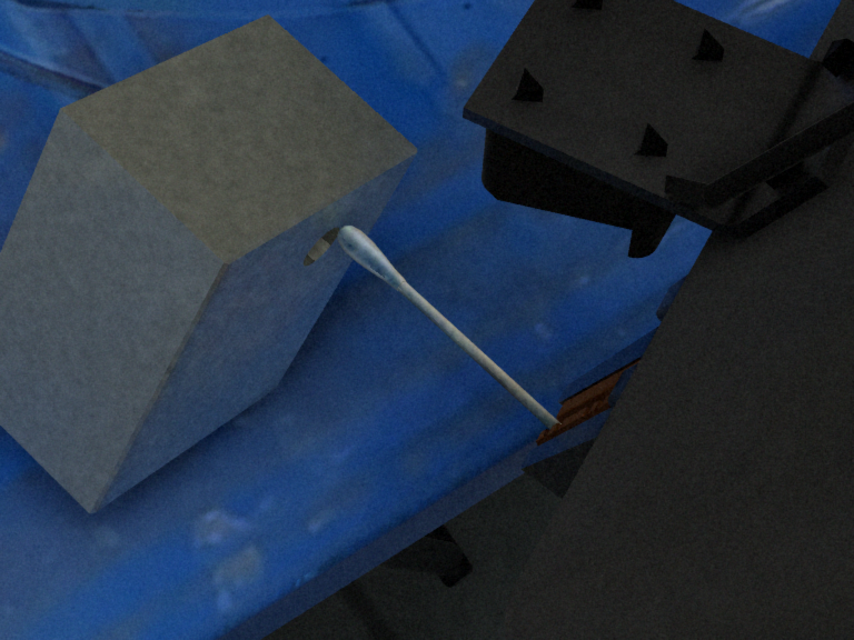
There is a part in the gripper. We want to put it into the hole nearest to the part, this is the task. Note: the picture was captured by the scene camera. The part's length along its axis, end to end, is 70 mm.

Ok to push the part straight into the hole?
No. Swing the part's back end 7 degrees away from the camera, pivoting on its leading end. Move the part 4 mm down in the image and 3 mm away from the camera. Then slide it straight in.

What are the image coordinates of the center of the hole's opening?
x=321, y=246

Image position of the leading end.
x=341, y=230

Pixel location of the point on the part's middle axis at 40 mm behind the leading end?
x=507, y=382

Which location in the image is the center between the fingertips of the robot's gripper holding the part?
x=583, y=453

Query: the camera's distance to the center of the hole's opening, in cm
33.4 cm

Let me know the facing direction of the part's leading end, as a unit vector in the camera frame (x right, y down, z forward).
[-0.70, -0.64, 0.31]

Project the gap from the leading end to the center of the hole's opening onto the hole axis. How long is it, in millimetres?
1 mm

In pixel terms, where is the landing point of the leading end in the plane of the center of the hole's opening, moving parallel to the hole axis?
x=335, y=225

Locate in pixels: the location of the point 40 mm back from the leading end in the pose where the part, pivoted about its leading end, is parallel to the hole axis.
x=511, y=386
